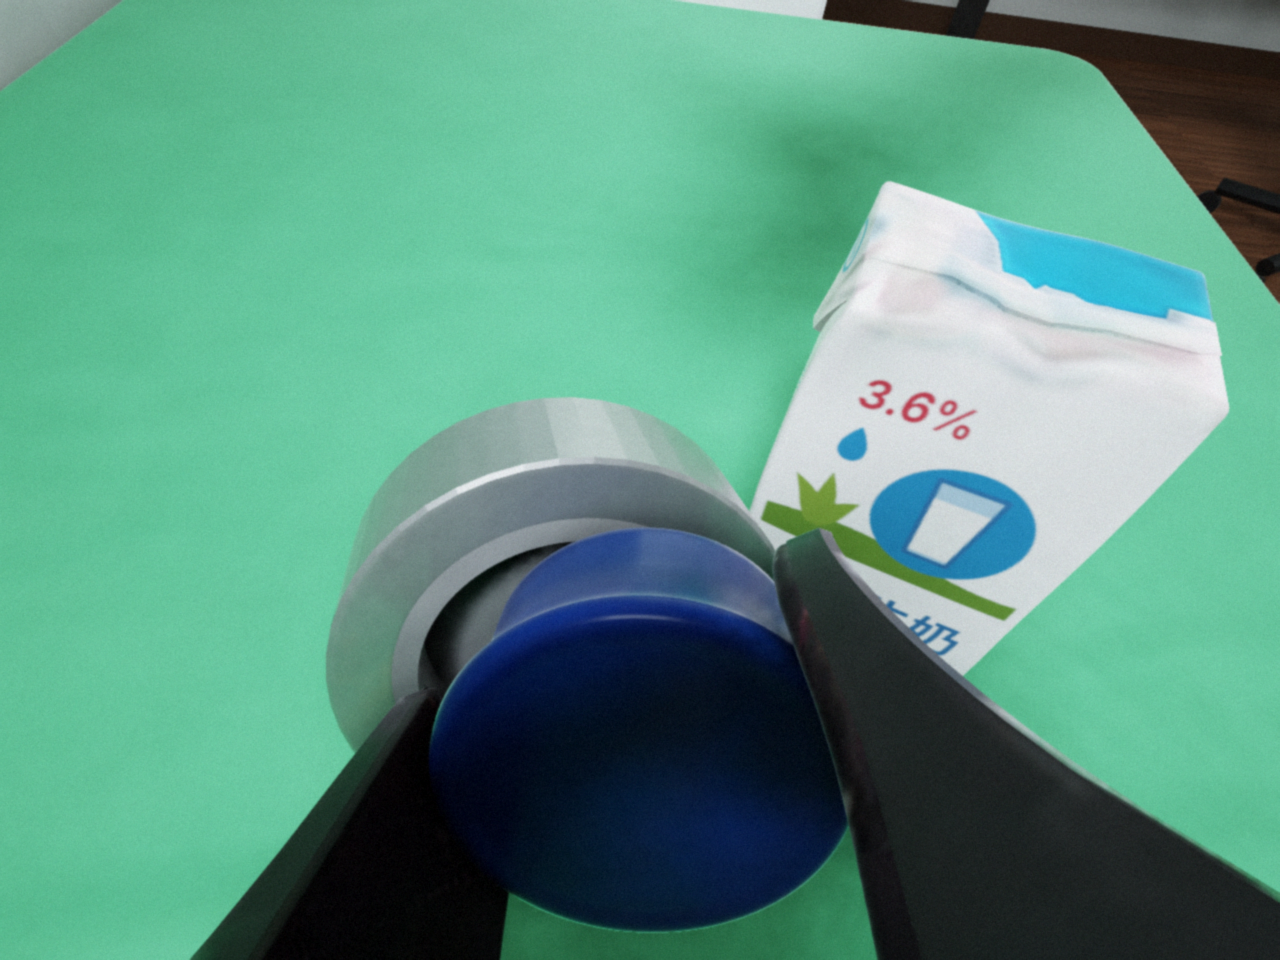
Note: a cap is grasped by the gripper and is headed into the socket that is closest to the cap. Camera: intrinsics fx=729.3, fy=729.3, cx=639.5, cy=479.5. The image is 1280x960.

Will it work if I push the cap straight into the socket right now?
Not yet. Swing the cap's tail end 13° to the right and 5° further from the camera, pivoting on its leading end. Move the cap 10.5 mm to the left and 4.3 mm further from the camera. Then slide it straight in.

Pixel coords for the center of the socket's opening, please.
[575, 670]

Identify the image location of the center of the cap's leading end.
[648, 661]

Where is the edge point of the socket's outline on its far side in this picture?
[603, 771]

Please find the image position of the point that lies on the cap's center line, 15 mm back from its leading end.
[644, 740]

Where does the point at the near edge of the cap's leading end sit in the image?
[621, 526]

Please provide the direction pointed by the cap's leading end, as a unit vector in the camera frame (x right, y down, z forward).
[0.04, -0.40, 0.91]

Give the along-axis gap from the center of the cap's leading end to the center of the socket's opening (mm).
7.2

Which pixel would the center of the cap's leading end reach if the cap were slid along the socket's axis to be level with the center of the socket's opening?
[637, 629]

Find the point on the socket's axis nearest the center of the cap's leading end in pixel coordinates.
[581, 704]

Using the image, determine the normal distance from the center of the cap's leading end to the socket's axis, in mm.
11.4
